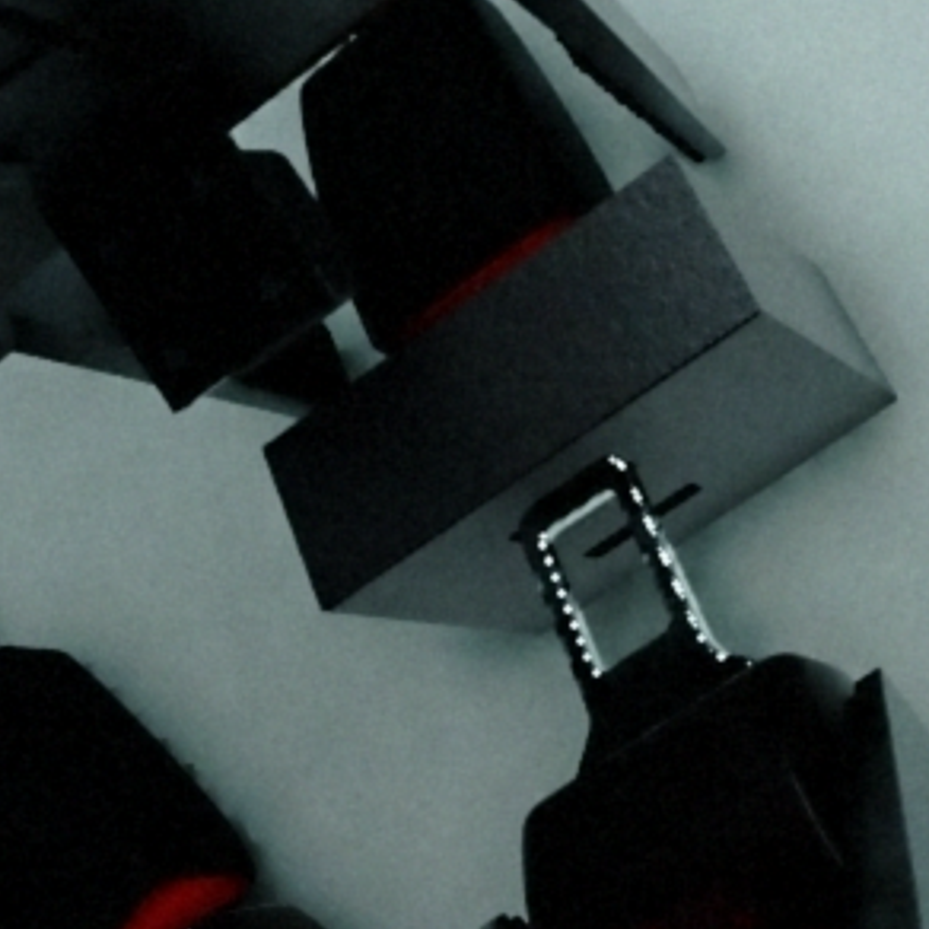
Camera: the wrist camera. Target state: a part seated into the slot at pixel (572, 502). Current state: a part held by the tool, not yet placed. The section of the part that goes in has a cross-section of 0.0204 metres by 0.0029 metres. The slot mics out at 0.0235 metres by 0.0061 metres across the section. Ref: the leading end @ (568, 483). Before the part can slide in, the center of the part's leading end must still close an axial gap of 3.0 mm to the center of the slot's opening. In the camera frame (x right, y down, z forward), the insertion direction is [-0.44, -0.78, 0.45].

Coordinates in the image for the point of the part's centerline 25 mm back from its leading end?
(630, 630)
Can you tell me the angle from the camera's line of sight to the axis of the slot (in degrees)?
69
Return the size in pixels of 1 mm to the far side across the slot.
2.2
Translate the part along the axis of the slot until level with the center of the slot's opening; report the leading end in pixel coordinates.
(560, 466)
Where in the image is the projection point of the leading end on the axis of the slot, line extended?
(580, 518)
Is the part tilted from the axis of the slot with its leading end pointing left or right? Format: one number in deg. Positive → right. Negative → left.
+2
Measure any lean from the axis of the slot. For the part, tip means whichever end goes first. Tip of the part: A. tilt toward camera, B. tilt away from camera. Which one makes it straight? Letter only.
A
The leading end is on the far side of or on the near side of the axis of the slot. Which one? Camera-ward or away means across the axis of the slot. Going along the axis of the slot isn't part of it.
near side
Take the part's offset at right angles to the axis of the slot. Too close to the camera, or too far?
Too close.
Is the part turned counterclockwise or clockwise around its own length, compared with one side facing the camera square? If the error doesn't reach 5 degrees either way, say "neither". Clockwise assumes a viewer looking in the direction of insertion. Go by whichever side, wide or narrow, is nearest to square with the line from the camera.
counterclockwise
